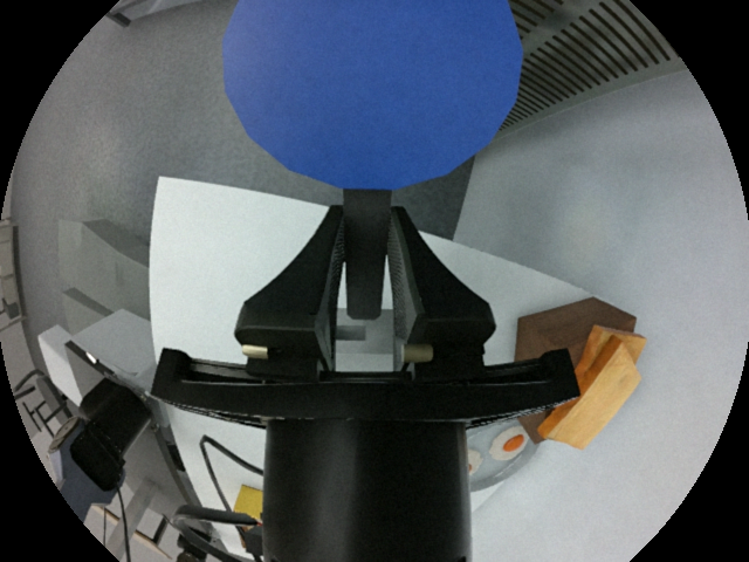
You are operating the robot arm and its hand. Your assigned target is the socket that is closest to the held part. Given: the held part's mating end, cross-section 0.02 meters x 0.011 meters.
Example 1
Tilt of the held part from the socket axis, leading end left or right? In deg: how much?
Right, 1°
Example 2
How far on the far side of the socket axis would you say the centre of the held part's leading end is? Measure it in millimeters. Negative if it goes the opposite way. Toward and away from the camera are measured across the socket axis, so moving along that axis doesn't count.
1.8
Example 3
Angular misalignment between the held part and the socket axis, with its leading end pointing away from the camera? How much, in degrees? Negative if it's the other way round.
-4
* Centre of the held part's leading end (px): x=363, y=317
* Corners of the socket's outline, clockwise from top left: x=335, y=324, x=366, y=325, x=366, y=341, x=333, y=340
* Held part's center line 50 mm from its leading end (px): x=365, y=249
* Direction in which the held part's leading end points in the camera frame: [-0.04, 0.75, 0.66]
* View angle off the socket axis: 34°
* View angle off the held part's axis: 41°
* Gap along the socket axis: 15.0 mm
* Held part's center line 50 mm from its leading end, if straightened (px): x=367, y=253
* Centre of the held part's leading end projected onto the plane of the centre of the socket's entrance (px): x=363, y=330
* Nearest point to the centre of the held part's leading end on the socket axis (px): x=350, y=319
